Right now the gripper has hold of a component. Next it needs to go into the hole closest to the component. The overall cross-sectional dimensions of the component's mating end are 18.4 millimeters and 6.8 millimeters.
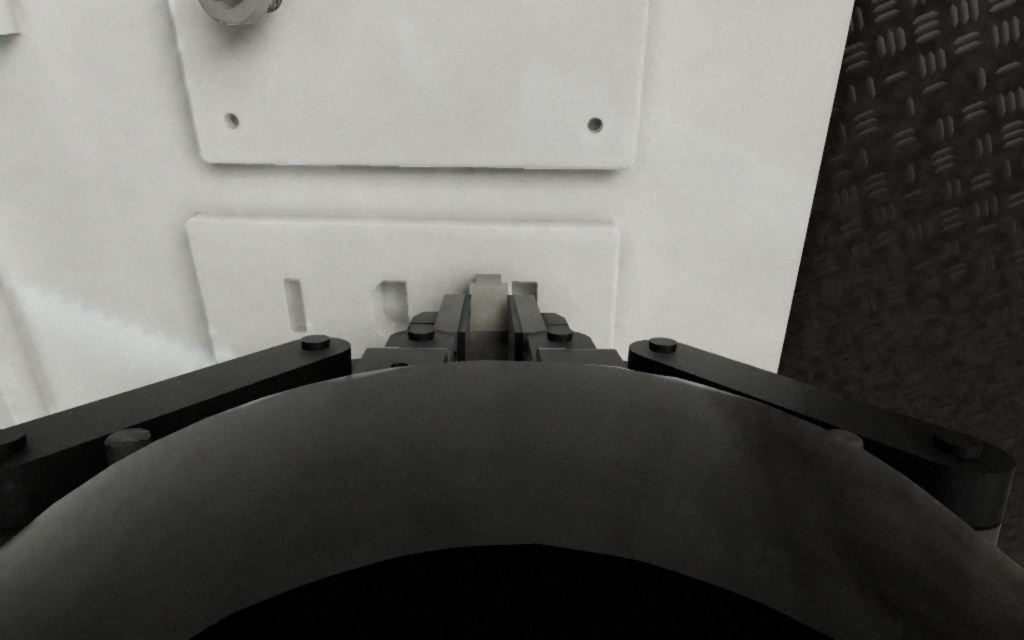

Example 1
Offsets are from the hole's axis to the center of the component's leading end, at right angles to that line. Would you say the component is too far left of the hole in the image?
Yes

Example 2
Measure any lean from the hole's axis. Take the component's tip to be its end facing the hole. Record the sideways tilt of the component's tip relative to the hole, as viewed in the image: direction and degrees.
Left, 6°

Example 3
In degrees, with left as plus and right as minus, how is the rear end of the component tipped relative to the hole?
-6°

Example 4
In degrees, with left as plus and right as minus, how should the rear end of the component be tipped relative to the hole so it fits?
+6°

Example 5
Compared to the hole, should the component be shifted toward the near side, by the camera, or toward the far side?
Toward the far side, 1.5 mm.

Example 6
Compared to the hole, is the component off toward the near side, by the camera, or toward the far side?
Toward the near side, 1.5 mm.

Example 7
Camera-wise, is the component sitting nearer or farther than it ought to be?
nearer
